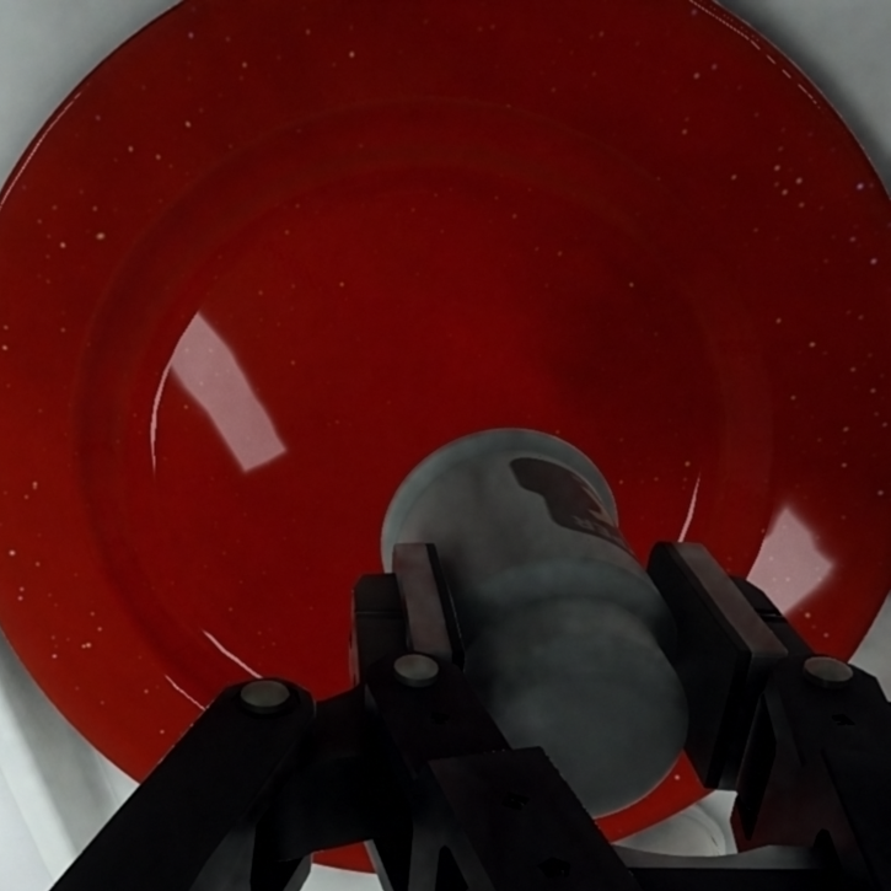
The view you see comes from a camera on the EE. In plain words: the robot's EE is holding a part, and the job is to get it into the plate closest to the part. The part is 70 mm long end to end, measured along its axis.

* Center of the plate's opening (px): [403, 486]
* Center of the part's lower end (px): [496, 538]
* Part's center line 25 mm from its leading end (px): [520, 596]
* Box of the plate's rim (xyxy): [78, 113, 765, 766]
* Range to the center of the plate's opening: 29.6 cm
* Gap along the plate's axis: 0.0869 m
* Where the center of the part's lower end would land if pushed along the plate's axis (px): [483, 419]
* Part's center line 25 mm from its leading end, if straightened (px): [502, 591]
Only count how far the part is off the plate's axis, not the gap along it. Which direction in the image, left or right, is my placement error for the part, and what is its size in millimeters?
Right, 21.3 mm
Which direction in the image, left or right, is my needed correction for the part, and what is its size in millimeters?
Left, 21.3 mm
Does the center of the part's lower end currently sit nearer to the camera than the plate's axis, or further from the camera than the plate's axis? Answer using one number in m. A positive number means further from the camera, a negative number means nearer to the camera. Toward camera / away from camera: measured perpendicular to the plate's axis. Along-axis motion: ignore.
-0.0187
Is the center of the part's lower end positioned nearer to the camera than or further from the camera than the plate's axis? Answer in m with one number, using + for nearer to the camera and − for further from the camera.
+0.0187
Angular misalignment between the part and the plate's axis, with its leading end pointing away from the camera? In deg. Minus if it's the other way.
-2.5
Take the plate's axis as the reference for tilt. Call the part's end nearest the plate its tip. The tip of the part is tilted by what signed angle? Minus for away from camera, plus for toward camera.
+2.5°
